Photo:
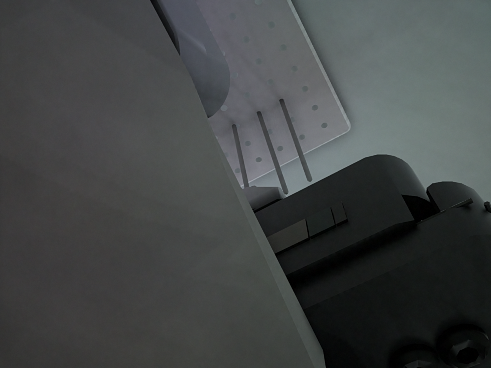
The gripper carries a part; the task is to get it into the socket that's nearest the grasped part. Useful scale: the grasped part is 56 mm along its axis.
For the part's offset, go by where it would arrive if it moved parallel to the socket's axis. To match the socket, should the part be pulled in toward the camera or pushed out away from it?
Pushed out
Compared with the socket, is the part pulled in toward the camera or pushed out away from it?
Pulled in
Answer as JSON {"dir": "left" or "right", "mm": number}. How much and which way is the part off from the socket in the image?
{"dir": "left", "mm": 0.8}
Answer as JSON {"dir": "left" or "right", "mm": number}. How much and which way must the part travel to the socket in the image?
{"dir": "right", "mm": 0.8}
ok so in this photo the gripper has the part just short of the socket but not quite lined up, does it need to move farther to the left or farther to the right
farther to the right
